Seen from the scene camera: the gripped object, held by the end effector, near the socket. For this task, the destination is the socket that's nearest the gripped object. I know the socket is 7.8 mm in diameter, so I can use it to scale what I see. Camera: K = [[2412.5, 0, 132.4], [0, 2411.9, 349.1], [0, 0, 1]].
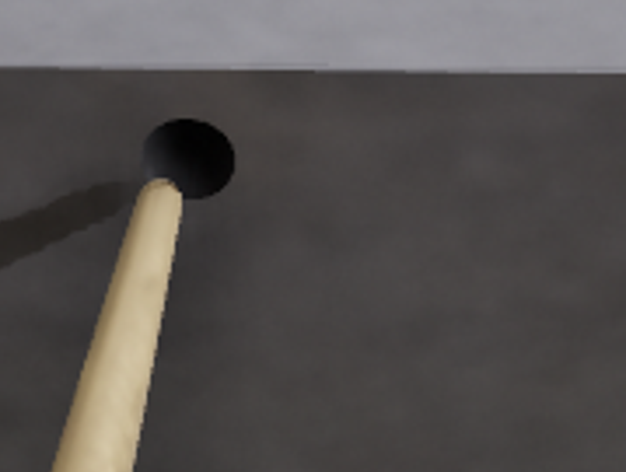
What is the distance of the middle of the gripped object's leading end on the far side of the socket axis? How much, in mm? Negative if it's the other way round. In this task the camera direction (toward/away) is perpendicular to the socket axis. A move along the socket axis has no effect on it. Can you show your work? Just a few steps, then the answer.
Leading end at [162, 189], socket at [187, 159]
Gap along the axis ≈ 3.3 mm
Pushed straight in, it lands at [166, 167]
Its miss has a component of 10.4 px further from the camera
Scale that way ≈ 10.21 px/mm
Offset = 10.4 / 10.21 = 1.0 mm
Answer: 1.0
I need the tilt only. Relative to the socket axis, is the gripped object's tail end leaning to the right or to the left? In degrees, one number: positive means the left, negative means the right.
2
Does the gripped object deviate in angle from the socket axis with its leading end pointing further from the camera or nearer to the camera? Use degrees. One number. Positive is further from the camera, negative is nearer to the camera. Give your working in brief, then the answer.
If it were straight, the gripped object would be seen about 34° from end-on
It's seen about 30° from end-on
Its tail end leans 34 - 30 = 4° nearer to the camera, so its leading end points further from the camera
Answer: 4
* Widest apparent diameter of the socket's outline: 96 px
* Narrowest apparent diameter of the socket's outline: 80 px
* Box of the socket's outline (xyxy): [140, 119, 235, 199]
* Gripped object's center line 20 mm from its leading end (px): [130, 319]
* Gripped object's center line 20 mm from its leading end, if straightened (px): [138, 338]
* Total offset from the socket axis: 1.9 mm
